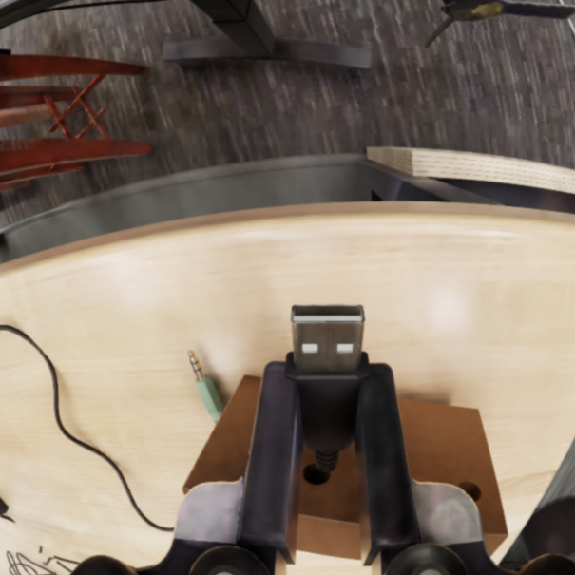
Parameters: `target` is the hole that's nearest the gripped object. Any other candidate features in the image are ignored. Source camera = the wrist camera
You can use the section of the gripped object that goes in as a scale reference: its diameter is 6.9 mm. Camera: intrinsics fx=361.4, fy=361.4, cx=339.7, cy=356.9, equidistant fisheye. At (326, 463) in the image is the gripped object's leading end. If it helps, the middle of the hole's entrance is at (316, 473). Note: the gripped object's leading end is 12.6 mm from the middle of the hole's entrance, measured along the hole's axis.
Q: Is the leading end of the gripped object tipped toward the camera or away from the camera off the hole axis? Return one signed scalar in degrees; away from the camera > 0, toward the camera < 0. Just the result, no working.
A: 16
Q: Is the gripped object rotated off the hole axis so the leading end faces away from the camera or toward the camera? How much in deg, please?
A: away, 16°
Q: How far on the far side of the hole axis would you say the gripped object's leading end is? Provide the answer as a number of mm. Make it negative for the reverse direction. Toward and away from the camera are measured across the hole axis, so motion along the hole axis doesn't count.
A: -5.9
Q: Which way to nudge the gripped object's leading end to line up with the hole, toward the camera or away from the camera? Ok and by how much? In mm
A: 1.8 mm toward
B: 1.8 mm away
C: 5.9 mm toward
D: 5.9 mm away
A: D
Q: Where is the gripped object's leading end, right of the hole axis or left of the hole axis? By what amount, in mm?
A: right, 2.8 mm
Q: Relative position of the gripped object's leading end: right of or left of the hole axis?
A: right
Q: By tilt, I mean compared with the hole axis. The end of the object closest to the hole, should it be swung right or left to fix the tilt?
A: It should be swung left.
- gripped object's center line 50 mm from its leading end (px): (327, 343)
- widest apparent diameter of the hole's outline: 28 px
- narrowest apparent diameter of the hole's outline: 21 px
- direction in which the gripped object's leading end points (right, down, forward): [-0.03, 0.66, 0.75]
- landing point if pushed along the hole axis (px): (323, 488)
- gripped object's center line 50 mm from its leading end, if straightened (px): (344, 303)
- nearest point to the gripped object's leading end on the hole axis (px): (318, 447)
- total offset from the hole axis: 6.5 mm
